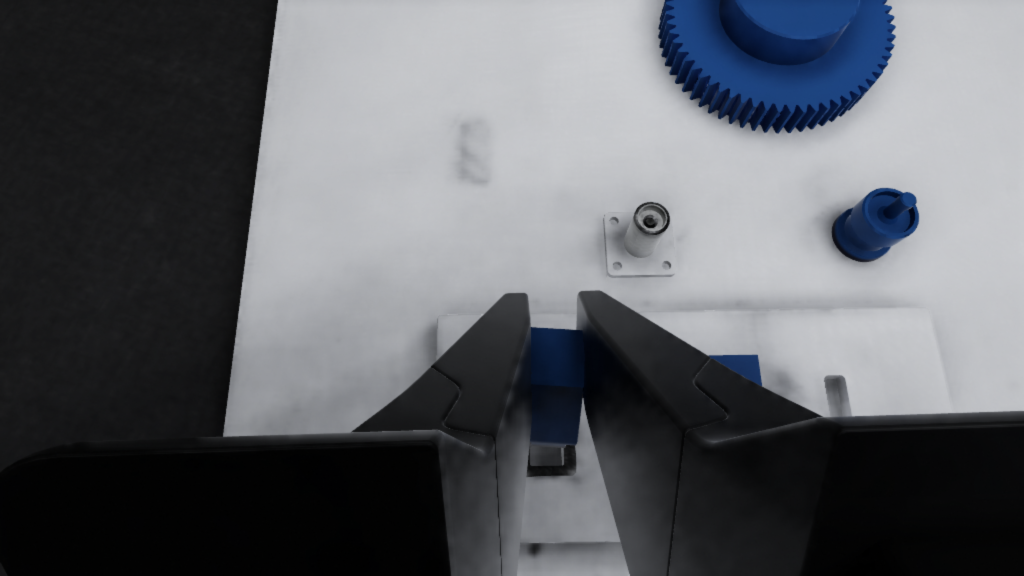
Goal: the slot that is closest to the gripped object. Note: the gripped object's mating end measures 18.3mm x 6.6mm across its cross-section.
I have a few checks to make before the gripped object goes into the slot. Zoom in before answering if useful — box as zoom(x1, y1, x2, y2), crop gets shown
zoom(470, 340, 640, 510)
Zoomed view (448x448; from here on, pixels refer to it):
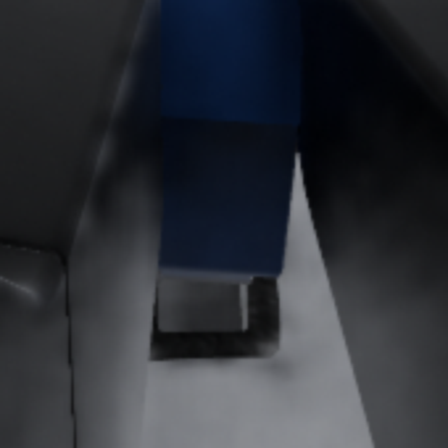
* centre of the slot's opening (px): (199, 212)
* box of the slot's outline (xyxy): [151, 97, 250, 333]
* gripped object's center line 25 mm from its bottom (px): (226, 51)
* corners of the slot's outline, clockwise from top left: (151, 99), (240, 97), (250, 331), (157, 333)
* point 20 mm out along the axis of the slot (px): (212, 181)
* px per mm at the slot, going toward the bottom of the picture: 12.0
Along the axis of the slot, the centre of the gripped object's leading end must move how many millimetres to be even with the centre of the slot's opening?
Can't tell exactly when looking along the axis: about 14 to 29 mm. A look from the side would help.
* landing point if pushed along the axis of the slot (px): (200, 187)
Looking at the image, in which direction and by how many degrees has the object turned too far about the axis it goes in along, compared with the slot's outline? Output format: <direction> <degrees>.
clockwise 5
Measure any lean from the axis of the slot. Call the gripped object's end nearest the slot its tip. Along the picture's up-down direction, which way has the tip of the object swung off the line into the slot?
Downward
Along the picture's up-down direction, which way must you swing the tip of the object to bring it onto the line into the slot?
Upward
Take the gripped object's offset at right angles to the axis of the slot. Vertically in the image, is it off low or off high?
High
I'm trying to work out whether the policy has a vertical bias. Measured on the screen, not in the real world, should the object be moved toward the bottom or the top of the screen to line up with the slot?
Bottom
